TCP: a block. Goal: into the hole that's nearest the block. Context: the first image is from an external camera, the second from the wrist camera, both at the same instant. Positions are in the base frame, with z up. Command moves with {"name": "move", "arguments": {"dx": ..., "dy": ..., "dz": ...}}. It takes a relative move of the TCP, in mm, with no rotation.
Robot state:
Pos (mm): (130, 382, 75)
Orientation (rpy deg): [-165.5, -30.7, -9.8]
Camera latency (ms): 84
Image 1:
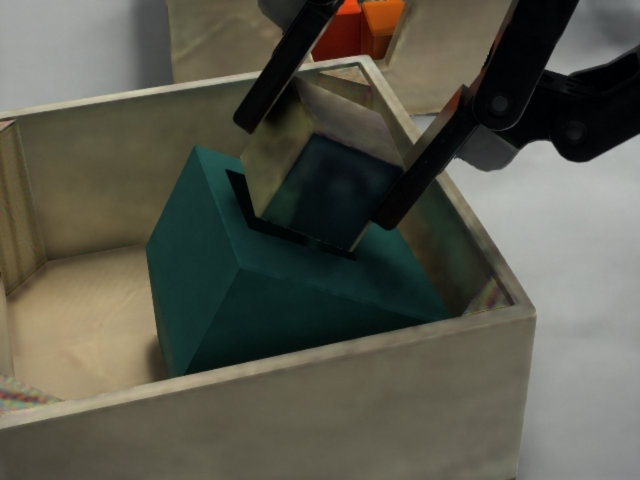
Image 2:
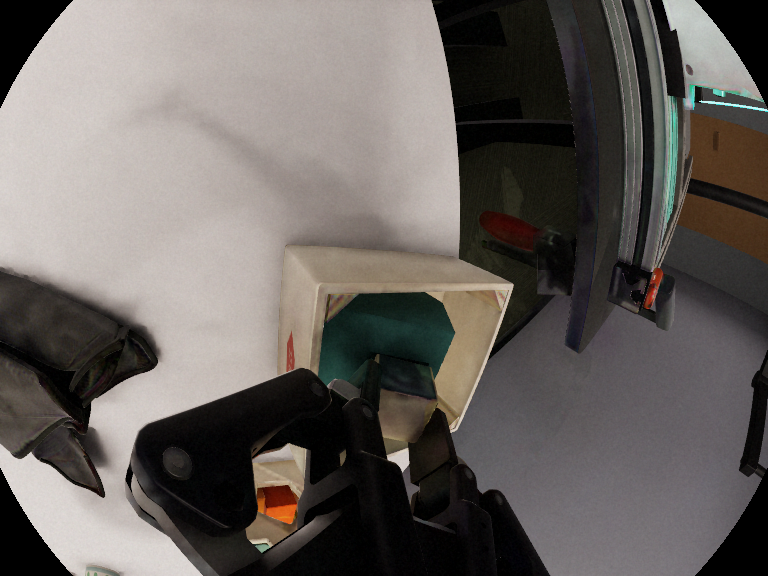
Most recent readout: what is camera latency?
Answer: 84 ms
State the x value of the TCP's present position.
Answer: 130
